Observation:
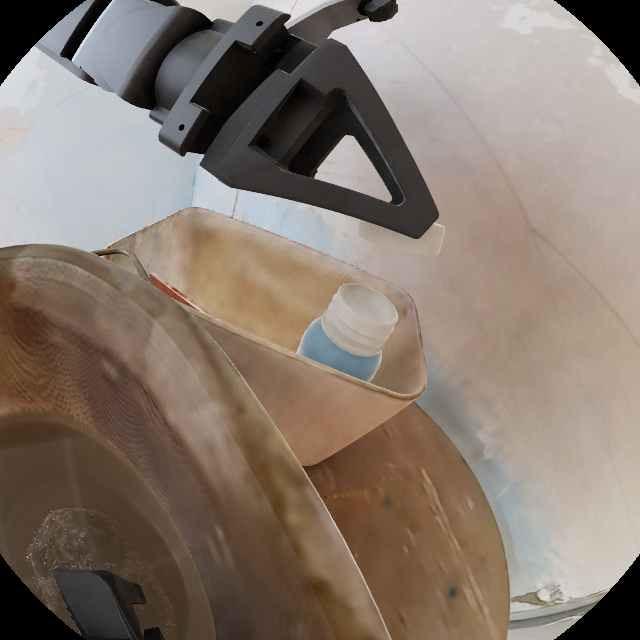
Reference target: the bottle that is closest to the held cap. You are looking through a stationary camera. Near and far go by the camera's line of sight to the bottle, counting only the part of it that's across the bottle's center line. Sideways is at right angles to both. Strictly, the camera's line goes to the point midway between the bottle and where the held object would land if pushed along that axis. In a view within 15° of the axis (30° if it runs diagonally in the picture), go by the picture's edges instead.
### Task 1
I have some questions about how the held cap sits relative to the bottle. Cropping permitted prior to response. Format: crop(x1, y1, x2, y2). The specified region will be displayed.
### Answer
crop(310, 200, 480, 370)
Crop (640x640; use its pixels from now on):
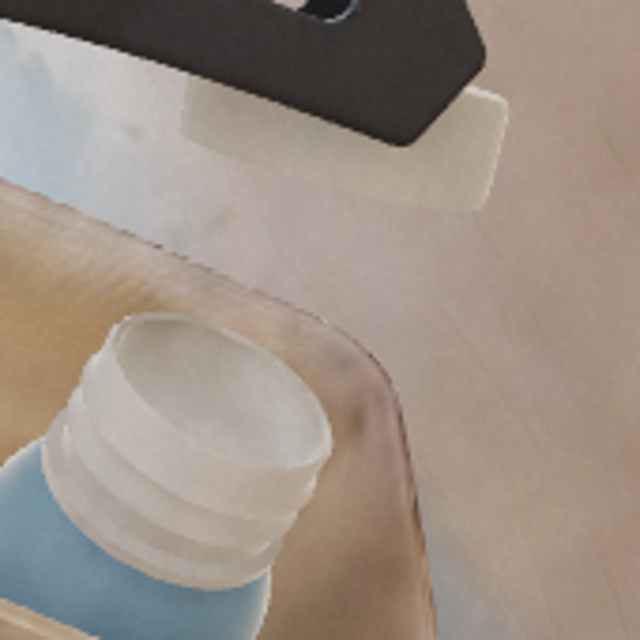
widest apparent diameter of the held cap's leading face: 317 px
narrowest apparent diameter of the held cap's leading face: 43 px
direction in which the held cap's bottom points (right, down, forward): [-0.15, 0.88, 0.45]
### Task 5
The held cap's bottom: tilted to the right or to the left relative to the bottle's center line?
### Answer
right
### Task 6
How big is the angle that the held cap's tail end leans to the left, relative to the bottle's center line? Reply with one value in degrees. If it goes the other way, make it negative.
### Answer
15
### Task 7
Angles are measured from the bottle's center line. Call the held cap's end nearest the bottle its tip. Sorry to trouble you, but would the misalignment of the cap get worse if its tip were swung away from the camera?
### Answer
No
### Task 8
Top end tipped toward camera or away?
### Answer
away
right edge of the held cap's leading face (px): [483, 204]
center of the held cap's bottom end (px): [330, 161]
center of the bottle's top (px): [224, 384]
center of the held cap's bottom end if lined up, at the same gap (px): [339, 179]
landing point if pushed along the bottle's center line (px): [221, 362]
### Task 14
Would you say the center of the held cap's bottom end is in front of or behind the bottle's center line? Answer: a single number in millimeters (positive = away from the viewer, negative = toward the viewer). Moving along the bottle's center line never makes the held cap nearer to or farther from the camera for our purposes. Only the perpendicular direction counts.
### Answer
5
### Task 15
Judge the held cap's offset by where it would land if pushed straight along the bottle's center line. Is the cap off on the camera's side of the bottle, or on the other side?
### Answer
the other side
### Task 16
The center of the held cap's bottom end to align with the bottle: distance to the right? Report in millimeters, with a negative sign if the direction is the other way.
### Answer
2
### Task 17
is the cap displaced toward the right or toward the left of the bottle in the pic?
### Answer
toward the left
